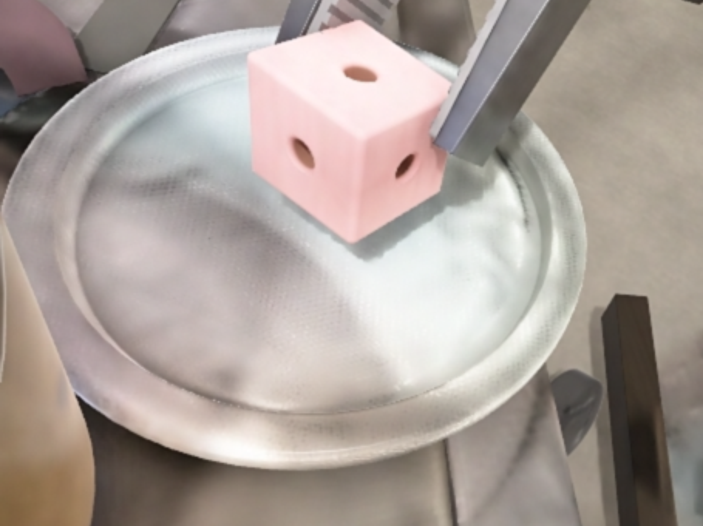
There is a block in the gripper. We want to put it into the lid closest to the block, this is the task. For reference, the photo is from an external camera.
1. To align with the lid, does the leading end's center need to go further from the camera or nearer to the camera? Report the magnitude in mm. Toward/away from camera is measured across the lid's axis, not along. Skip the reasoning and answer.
4.9 mm further
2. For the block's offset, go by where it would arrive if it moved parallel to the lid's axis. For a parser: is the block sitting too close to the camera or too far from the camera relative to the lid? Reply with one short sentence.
It is too close to the camera.
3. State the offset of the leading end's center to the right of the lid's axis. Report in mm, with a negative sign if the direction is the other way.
4.8
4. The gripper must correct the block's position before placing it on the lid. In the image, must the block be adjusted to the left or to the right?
To the left
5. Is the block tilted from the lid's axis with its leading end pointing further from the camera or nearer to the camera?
nearer
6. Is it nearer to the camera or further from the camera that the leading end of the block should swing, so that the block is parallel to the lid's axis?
further
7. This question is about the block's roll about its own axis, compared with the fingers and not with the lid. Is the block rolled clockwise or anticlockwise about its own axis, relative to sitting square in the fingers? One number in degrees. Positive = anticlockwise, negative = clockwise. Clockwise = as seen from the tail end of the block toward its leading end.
-8
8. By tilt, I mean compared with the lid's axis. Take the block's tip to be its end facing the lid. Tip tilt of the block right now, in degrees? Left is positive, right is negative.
+6°
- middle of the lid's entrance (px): (330, 201)
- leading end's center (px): (350, 182)
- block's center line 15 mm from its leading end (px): (355, 130)
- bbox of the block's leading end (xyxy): [250, 127, 441, 247]
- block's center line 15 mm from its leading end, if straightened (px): (348, 135)
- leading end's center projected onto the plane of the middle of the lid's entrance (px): (352, 216)
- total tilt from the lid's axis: 10 degrees
